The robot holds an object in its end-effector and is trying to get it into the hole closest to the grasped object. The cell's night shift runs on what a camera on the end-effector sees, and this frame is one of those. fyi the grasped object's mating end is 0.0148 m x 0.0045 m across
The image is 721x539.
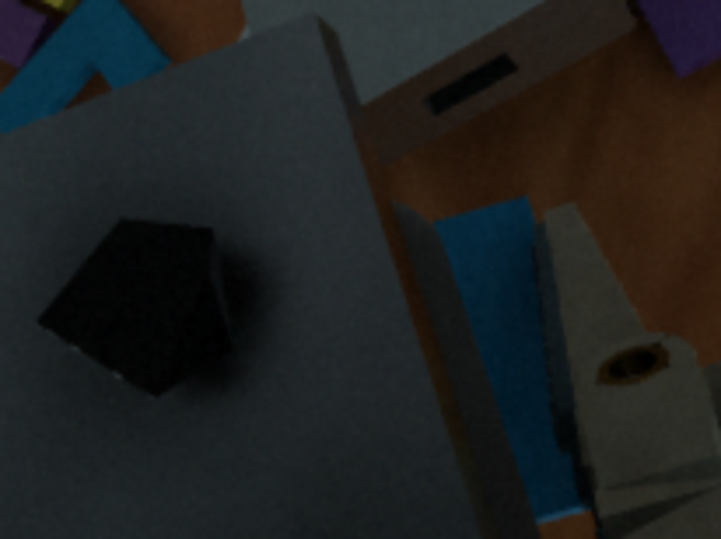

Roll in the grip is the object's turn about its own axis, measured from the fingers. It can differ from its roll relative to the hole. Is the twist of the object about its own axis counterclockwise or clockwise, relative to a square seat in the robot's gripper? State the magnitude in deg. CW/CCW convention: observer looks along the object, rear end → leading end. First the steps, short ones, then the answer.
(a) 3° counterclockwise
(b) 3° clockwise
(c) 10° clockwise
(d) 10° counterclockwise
Across its leading end, its midline runs from (434, 227) to (527, 201)
Square in the fingers, that would run from (435, 230) to (526, 197)
So it's rolled about 10° clockwise
Answer: c

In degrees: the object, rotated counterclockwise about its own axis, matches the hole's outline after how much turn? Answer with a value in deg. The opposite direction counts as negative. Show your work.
Across its leading end, its midline runs from (434, 227) to (527, 201)
Matched to the hole, that would run from (438, 233) to (524, 195)
So it's rolled about 19° clockwise
Answer: +19

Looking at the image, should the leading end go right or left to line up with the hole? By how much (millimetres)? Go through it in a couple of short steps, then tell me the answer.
Leading end at (481, 214), hole at (469, 85)
Gap along the axis ≈ 23.1 mm
Pushed straight in, it lands at (437, 97)
Its miss has a component of 34.5 px left
Scale that way ≈ 6.12 px/mm
Offset = 34.5 / 6.12 = 5.6 mm
Answer: Right, 5.6 mm

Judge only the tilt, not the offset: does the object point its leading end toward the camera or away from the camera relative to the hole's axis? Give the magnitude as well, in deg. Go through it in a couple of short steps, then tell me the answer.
Leading end at (481, 214)
30 mm back along its center line: (538, 404)
If it were straight, that would be at (549, 396)
The difference has a component of 4.0 px away from the camera
At about 2.41 px/mm, that's 4.0 / 2.41 = 1.7 mm
Its rear end leans asin(1.7 / 30) = 3° that way, so its leading end points toward the camera
Answer: Toward, 3°

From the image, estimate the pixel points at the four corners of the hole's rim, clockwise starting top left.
(418, 101), (505, 52), (519, 69), (435, 116)

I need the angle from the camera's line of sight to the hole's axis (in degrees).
55°

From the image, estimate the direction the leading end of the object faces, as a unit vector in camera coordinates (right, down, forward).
[-0.23, -0.83, 0.51]

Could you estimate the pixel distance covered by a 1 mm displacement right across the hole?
6.1

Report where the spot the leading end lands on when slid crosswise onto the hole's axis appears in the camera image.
(515, 201)

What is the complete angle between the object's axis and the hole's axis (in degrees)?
5°
